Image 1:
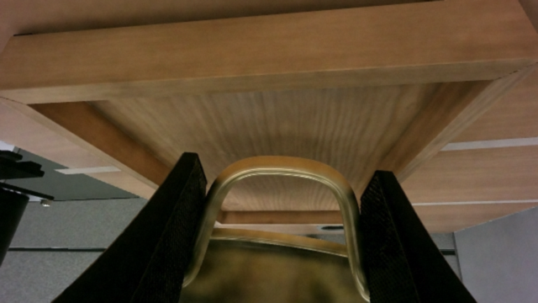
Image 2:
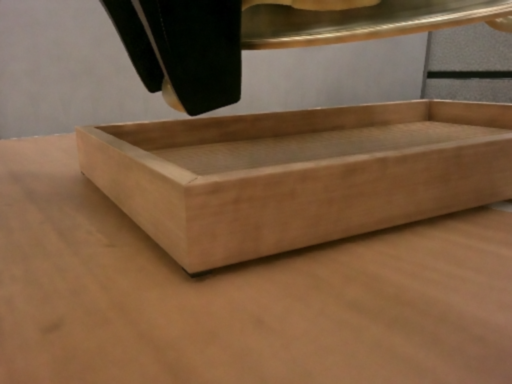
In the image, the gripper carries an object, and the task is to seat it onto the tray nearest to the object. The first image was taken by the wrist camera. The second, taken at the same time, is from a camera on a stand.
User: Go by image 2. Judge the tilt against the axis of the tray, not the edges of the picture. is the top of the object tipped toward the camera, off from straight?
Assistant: yes

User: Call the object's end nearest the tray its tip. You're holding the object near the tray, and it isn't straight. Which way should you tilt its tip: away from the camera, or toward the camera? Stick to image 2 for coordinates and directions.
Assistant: toward
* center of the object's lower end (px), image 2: (371, 67)
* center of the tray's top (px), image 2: (368, 119)
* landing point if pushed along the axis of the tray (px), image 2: (369, 119)

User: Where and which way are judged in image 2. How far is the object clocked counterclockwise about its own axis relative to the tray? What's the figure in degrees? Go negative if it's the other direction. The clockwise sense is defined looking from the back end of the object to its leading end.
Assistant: -7.5
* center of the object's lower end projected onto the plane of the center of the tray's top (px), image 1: (275, 197)

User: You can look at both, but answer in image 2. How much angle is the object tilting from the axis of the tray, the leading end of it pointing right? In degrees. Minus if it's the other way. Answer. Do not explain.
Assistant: 4.6
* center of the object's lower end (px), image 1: (275, 234)
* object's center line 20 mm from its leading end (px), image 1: (272, 265)
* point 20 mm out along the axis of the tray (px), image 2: (369, 79)
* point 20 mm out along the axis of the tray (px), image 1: (273, 225)
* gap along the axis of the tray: 25.7 mm

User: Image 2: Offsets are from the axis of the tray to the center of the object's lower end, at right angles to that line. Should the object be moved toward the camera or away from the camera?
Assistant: toward the camera

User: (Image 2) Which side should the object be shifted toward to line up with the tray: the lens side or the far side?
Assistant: the lens side
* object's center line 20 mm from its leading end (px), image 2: (368, 25)

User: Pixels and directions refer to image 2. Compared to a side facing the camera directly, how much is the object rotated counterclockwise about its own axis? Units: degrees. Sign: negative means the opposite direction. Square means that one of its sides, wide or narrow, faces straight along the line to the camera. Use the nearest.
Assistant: 33.8
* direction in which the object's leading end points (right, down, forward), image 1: [0.11, -0.82, 0.56]
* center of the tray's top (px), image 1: (273, 196)

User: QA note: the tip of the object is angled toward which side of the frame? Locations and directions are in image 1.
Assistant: Right

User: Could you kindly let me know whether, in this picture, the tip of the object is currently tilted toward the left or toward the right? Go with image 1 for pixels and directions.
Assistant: The tip is tilted toward the right.
